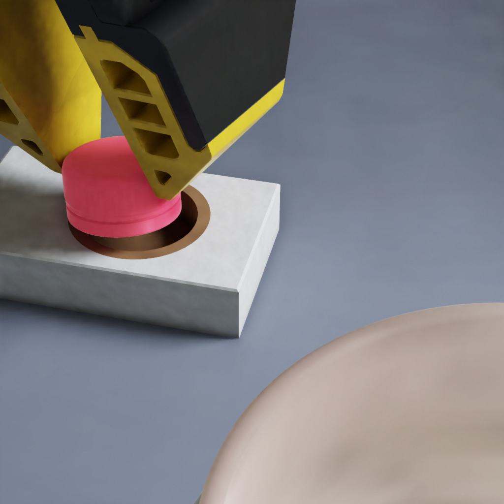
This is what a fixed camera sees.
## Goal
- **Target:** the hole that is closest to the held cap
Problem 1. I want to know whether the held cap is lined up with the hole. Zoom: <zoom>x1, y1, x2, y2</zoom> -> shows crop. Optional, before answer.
<zoom>0, 90, 270, 360</zoom>
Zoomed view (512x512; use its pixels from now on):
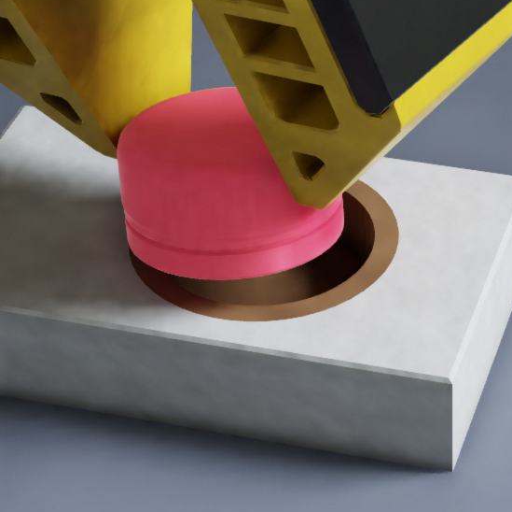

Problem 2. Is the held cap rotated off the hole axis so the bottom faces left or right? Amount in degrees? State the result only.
1 degree right

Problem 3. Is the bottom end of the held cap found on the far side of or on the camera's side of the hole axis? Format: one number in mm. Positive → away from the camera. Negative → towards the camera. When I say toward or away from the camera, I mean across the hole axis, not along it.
-2

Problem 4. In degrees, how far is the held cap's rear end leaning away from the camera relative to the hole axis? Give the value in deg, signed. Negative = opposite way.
10

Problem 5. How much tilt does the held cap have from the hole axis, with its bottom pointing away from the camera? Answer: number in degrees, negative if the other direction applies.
-10
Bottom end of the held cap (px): (236, 230)
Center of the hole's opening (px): (264, 236)
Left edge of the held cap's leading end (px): (127, 239)
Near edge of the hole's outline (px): (270, 305)
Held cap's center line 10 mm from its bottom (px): (230, 167)
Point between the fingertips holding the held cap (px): (243, 167)
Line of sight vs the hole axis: 53 degrees
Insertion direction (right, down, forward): [-0.01, 0.78, 0.62]
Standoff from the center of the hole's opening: 3 mm
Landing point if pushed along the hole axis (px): (237, 246)
